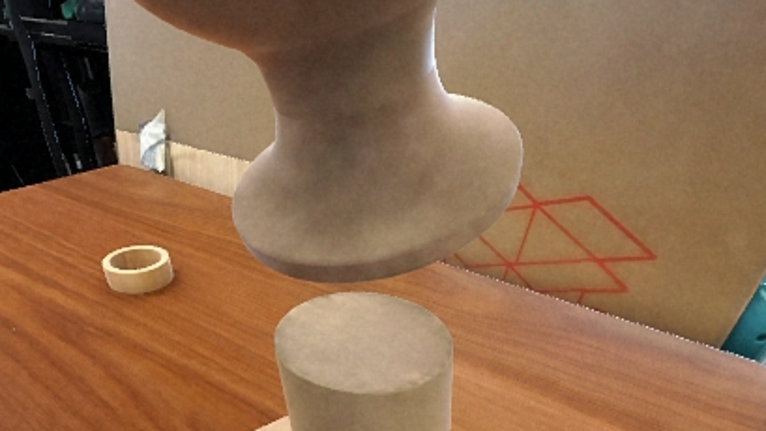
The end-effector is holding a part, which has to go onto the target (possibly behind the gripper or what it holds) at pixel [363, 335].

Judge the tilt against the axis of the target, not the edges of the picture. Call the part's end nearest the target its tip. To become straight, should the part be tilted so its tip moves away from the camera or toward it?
It should be tilted so its tip moves toward the camera.
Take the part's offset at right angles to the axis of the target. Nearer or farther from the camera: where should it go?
nearer
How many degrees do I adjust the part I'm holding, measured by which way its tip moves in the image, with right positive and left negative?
-13°
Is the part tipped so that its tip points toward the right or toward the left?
Its tip points toward the right.
